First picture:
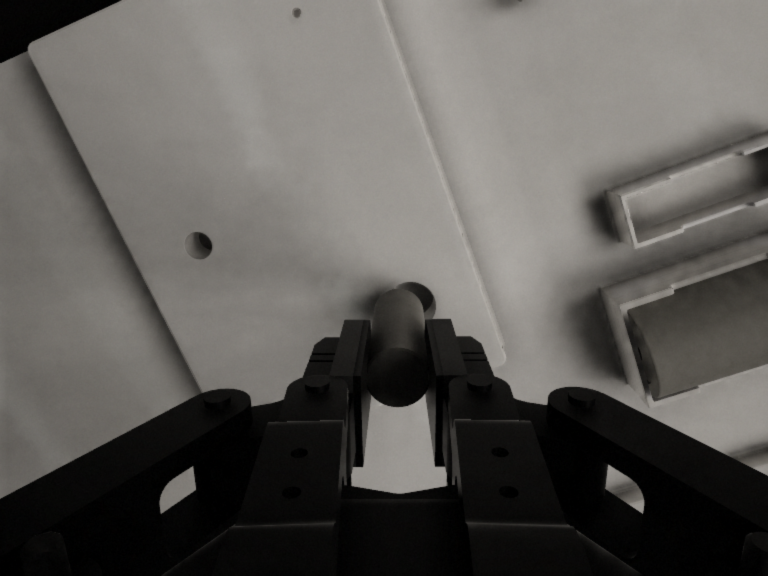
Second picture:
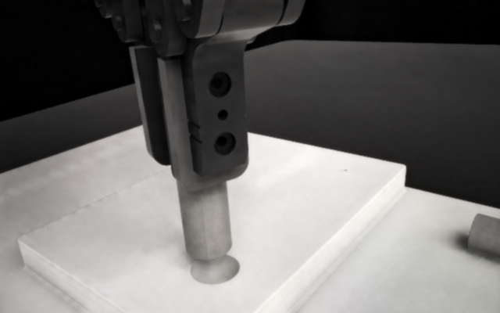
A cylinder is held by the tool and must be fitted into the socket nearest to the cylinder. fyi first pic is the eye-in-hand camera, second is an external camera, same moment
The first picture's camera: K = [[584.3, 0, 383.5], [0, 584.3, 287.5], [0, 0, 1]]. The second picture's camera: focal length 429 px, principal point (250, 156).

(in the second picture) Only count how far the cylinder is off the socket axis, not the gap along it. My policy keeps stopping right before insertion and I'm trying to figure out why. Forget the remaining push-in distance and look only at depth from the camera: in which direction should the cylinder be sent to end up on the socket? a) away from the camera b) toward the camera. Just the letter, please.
b
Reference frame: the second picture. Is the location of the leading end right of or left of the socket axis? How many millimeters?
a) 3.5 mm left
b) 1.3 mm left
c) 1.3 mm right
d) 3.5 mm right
b
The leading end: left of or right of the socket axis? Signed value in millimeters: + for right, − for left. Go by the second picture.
-1.3
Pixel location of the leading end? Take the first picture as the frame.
(398, 311)
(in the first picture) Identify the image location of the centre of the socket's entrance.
(410, 306)
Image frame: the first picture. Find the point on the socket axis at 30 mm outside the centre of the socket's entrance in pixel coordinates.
(410, 339)
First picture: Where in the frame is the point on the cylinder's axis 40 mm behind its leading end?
(397, 363)
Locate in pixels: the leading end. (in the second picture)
(209, 246)
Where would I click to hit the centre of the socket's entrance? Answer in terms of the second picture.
(215, 267)
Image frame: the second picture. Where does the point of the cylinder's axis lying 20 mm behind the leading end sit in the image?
(203, 195)
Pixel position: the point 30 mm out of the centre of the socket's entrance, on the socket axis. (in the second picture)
(207, 189)
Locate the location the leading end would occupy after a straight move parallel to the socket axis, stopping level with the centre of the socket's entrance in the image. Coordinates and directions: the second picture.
(210, 262)
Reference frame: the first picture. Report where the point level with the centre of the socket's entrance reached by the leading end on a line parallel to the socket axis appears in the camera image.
(398, 305)
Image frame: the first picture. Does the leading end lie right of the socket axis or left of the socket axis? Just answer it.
left
